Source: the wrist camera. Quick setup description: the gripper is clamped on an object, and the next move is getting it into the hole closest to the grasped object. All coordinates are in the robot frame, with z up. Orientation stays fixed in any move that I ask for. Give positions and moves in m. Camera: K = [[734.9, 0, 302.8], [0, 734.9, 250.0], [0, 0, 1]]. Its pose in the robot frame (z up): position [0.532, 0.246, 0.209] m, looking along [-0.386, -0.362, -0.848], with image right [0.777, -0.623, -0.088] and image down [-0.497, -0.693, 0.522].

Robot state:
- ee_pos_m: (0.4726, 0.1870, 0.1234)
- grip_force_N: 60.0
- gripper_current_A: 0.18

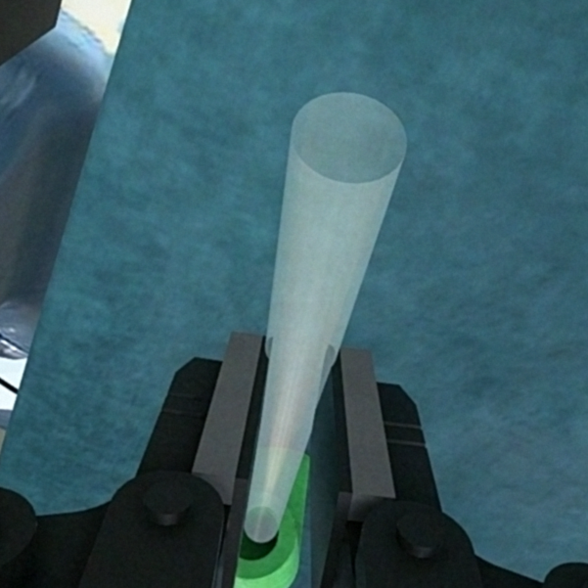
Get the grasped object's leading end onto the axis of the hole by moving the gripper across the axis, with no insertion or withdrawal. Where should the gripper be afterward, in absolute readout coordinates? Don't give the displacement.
(0.4700, 0.1883, 0.1251)
